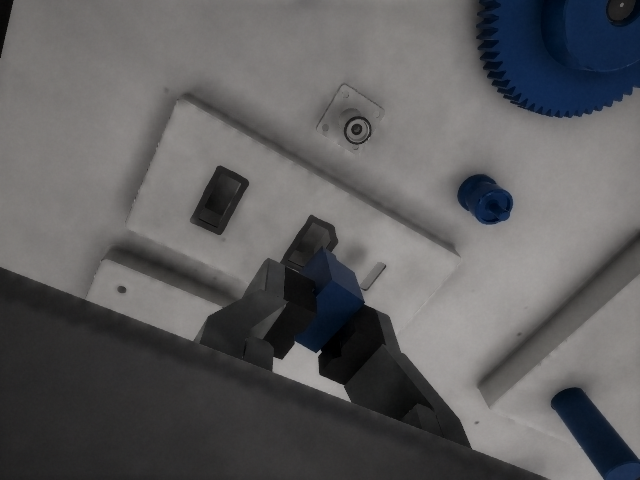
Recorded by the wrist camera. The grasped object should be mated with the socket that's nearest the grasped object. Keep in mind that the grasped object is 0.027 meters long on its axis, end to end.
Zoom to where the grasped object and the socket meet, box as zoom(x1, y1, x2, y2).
zoom(190, 170, 380, 360)
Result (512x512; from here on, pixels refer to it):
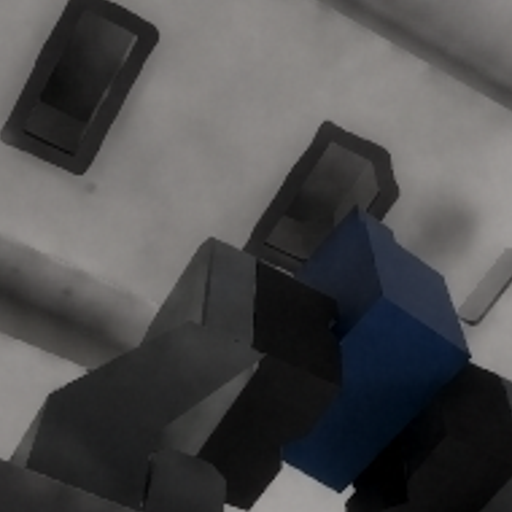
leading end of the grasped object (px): (337, 270)
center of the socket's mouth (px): (327, 209)
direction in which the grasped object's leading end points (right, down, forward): [-0.10, -0.41, 0.91]
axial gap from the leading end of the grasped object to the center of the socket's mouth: 15.7 mm
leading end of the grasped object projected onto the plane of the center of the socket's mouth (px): (330, 209)
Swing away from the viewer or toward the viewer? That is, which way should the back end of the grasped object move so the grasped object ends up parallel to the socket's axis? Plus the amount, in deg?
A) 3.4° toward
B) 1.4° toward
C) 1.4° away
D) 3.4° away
D
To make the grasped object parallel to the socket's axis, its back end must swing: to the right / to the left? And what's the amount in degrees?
2.3° left
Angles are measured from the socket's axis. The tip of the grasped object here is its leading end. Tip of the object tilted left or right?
Left
